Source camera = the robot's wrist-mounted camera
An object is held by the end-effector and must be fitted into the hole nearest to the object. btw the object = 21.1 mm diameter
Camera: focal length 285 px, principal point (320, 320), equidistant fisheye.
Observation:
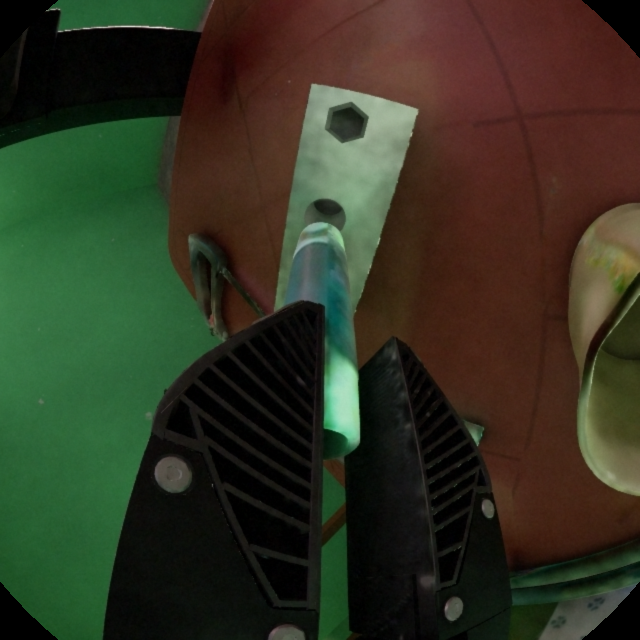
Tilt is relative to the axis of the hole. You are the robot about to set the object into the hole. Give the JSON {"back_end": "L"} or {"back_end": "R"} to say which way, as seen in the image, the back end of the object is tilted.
{"back_end": "R"}
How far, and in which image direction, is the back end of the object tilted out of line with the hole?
4° to the right
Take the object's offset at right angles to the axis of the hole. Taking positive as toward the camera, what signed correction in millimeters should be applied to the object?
+2 mm
